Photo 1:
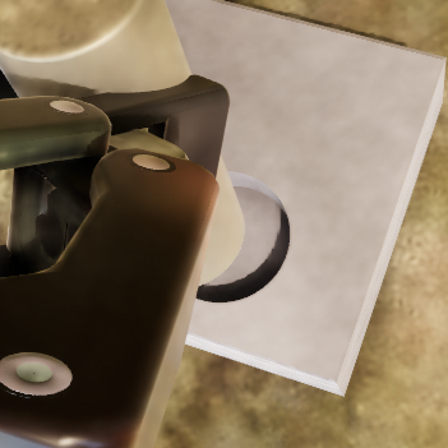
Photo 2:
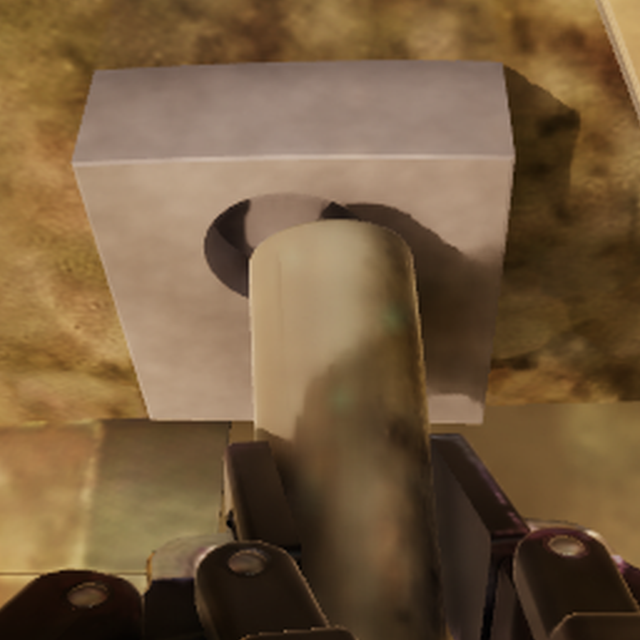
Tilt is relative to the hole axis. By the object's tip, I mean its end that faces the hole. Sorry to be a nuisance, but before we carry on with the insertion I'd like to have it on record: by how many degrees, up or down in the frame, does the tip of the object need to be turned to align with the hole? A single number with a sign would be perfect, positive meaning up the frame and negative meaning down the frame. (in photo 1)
+12°
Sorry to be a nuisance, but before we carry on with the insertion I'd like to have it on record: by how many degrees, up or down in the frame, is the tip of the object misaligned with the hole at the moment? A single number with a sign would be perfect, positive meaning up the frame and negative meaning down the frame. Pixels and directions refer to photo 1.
-12°
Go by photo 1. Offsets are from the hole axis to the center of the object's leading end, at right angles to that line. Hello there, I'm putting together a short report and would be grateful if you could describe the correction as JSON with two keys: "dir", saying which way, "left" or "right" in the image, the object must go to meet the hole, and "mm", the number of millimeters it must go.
{"dir": "right", "mm": 7.7}
